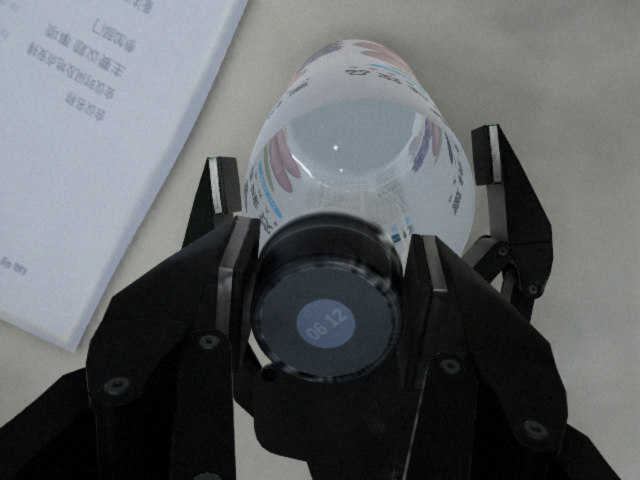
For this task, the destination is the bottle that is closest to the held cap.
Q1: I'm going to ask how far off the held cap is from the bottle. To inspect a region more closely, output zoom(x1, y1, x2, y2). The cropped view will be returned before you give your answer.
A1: zoom(210, 110, 520, 420)
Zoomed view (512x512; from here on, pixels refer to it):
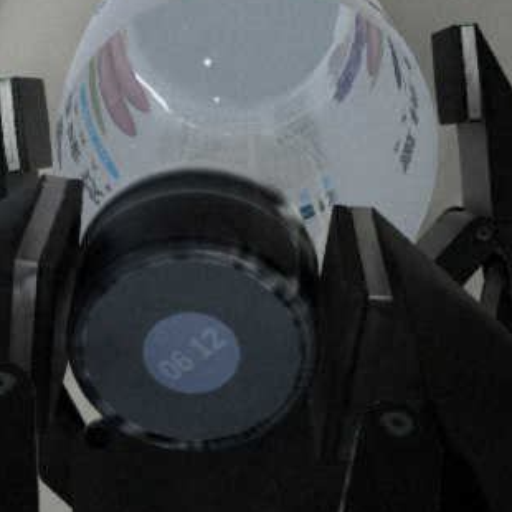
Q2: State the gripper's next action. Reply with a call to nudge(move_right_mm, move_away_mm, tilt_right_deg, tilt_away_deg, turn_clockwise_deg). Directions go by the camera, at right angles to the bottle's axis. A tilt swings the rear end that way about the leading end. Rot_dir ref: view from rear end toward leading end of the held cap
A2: nudge(6.5, 0.7, 1, -6, 0)
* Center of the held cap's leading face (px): (198, 268)
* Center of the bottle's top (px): (246, 260)
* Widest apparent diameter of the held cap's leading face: 239 px
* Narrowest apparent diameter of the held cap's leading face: 207 px
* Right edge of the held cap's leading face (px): (318, 271)
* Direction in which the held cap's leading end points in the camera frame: [0.05, -0.46, 0.89]
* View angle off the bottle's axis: 24°
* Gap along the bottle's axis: 4 mm
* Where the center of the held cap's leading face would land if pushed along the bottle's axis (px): (199, 255)
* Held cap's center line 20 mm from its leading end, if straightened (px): (193, 338)
